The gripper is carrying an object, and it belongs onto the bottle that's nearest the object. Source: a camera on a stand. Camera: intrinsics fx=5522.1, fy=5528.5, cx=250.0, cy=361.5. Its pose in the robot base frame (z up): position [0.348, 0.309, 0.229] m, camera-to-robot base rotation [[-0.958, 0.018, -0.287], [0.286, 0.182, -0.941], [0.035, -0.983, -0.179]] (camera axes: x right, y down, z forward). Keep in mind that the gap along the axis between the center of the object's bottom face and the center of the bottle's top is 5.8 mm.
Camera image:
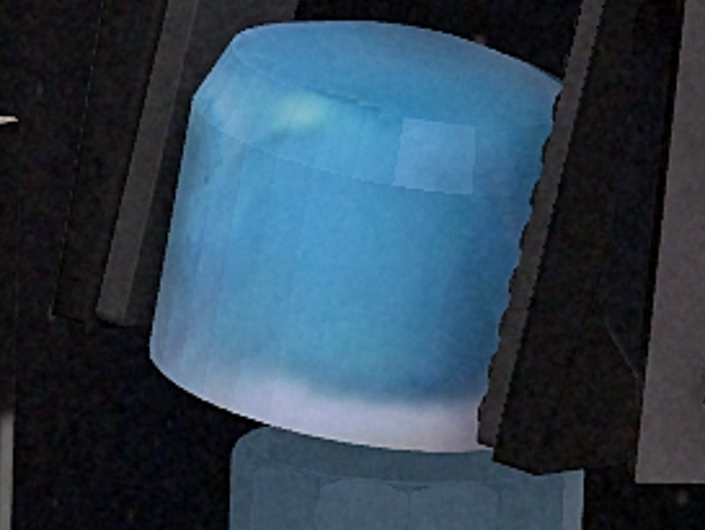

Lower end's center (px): [351, 380]
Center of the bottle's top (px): [408, 449]
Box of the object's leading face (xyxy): [149, 312, 554, 451]
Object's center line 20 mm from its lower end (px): [388, 177]
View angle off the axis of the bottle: 78.8°
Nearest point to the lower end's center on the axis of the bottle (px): [411, 388]
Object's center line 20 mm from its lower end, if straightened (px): [360, 169]
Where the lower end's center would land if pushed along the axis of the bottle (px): [349, 440]
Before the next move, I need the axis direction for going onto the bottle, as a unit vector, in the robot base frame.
[0.00, 0.00, -1.00]
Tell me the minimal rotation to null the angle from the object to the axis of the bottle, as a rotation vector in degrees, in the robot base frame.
[9, 5, 0]
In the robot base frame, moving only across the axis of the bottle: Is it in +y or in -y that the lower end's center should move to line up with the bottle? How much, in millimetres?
5 mm +y
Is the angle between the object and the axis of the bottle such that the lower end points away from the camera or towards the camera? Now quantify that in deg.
6.7° away
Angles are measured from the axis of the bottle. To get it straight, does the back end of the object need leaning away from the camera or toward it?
Away from the camera
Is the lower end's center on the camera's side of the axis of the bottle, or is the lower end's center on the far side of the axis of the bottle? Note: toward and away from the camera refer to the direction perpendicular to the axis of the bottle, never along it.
Far side
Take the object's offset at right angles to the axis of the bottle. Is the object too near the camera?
No
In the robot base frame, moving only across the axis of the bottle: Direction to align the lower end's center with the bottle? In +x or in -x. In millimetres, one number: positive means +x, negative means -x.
-4
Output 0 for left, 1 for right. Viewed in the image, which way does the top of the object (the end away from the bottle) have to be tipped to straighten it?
0
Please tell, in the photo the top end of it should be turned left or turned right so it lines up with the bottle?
left
